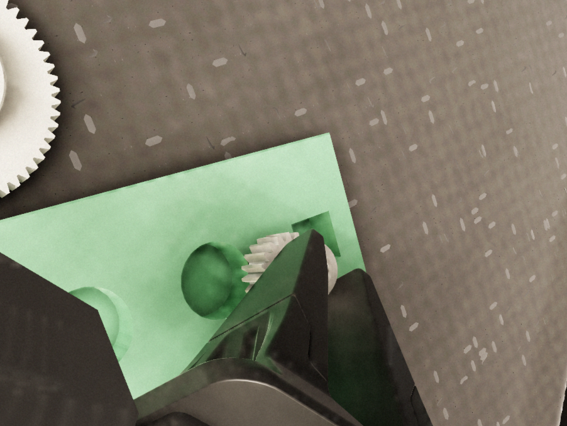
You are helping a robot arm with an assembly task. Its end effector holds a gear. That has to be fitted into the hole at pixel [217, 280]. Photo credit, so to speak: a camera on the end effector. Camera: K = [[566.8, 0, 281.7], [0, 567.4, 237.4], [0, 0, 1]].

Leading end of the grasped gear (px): (273, 272)
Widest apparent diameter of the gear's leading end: 76 px
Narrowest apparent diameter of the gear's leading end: 61 px
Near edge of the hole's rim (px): (180, 279)
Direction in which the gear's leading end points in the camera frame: [-0.59, 0.09, 0.80]
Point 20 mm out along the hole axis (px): (250, 282)
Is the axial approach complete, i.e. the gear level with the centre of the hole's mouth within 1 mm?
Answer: No
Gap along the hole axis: 9.2 mm
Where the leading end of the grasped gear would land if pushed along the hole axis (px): (257, 272)
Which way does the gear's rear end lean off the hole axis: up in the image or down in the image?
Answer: Up
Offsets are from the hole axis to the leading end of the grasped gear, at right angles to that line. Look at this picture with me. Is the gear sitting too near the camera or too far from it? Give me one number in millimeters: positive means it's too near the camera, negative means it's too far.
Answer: -14.0 mm
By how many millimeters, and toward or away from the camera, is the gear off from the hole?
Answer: 14.0 mm away from the camera.
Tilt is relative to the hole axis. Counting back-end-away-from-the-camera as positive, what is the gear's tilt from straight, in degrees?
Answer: 3.0 degrees
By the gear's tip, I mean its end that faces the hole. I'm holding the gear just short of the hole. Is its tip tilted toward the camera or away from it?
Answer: Toward the camera.
